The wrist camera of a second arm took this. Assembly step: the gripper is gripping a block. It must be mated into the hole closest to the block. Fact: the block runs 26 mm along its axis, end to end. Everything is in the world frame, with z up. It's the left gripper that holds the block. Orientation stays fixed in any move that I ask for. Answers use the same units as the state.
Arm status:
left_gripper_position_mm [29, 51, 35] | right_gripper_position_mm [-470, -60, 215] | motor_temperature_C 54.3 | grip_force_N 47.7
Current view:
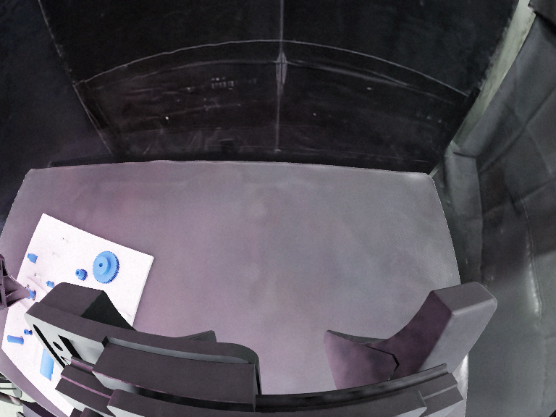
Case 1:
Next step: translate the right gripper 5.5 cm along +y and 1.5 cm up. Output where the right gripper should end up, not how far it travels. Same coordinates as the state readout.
[-470, -5, 230]
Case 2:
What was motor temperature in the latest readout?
54.3 C
